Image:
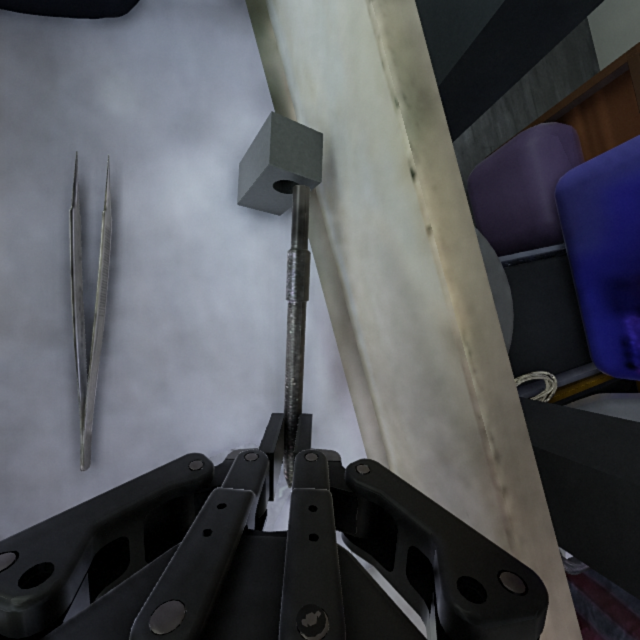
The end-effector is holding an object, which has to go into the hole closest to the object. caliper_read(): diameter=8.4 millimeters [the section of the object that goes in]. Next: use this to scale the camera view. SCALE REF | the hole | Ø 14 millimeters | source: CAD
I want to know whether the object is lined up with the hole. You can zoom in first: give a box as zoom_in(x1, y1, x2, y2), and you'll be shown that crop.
zoom_in(250, 150, 360, 260)
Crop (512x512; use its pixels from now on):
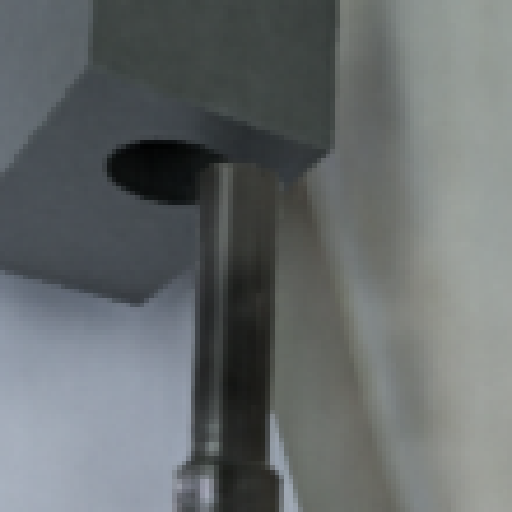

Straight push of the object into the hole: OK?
Not yet. Tilt the object's rear end 8° closer to the camera, pivoting on its leading end. Move the object 7.1 mm left and 6.3 mm farther from the camera. Then push it straight in.

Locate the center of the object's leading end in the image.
[240, 176]

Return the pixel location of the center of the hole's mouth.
[171, 173]

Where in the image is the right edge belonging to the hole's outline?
[238, 179]

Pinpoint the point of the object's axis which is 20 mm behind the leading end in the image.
[232, 375]

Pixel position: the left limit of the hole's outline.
[105, 167]

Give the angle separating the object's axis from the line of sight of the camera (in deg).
72

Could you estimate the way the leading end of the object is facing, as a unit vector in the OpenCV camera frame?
[0.05, -1.00, -0.08]

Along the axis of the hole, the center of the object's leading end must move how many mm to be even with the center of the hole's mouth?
2.9 mm

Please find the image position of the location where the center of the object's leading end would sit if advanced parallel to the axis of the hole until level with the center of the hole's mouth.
[241, 149]
